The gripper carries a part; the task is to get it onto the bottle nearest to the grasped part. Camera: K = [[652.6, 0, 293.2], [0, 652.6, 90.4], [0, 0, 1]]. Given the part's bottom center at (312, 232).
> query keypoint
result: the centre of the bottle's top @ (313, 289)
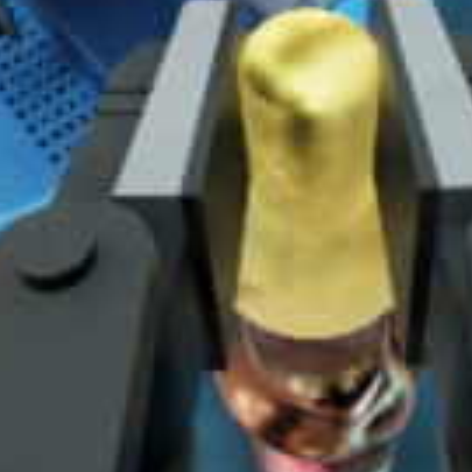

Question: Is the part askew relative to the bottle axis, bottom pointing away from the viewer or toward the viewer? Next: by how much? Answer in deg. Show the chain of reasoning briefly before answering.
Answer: If it were straight, the part would be seen about 25° from end-on
It's seen about 25° from end-on
Its tail end leans 25 - 25 = 0°
Answer: 0°
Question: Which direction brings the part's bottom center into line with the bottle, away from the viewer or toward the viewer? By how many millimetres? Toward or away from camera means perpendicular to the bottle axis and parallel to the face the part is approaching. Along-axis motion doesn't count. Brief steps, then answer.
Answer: Bottom at (312, 232), bottle at (313, 289)
Gap along the axis ≈ 38.7 mm
Pushed straight on, it lands at (314, 311)
Its miss has a component of 22.7 px toward the viewer
Scale that way ≈ 4.6 px/mm
Offset = 22.7 / 4.6 = 4.9 mm
Answer: Away, 4.9 mm
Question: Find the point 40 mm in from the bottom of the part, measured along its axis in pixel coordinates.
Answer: (309, 84)
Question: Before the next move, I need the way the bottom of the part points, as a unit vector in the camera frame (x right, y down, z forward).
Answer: [0.03, 0.60, 0.80]
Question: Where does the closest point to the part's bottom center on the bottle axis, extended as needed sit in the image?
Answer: (311, 205)
